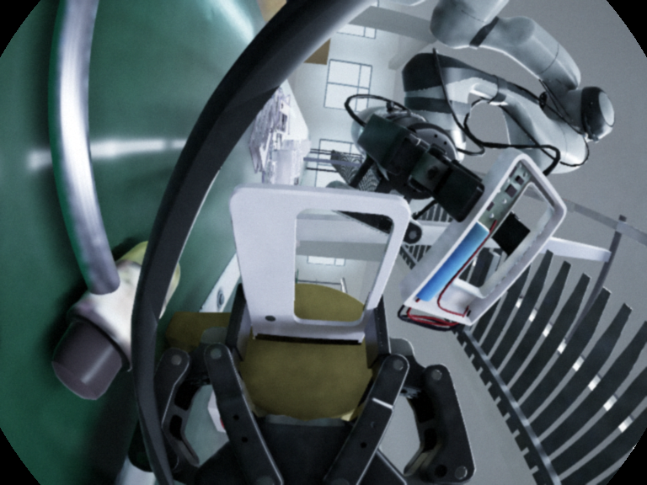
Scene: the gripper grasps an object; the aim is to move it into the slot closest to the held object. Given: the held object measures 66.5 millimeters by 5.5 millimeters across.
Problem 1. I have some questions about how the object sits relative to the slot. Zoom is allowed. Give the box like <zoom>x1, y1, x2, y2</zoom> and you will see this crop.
<zoom>190, 90, 470, 370</zoom>
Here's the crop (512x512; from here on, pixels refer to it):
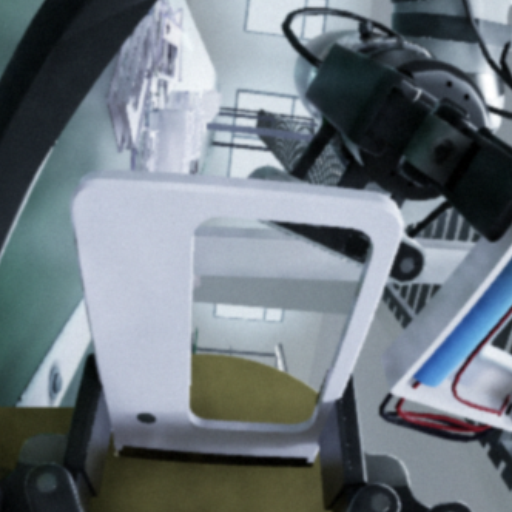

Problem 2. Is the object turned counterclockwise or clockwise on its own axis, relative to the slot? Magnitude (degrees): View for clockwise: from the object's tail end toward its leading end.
Clockwise, 1.4°

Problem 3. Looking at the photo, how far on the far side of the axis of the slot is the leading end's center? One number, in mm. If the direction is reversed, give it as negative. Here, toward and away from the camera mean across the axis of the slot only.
0

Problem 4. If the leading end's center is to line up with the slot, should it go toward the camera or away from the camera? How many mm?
0 mm

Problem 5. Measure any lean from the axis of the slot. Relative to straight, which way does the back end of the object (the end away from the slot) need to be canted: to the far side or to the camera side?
Far side

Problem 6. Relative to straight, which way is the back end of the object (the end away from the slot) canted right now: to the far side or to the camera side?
Camera side

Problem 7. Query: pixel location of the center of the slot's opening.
(214, 456)

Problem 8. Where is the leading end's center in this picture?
(215, 452)

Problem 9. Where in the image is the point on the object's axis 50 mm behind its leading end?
(224, 355)

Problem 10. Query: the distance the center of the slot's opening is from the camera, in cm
16.3 cm

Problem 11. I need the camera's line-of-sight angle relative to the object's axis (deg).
29.1°

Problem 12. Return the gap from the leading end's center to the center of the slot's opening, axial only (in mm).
3 mm

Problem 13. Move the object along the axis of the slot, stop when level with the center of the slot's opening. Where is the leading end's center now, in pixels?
(214, 457)

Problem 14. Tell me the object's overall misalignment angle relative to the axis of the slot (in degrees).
7.4°

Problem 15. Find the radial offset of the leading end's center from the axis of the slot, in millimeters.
0 mm
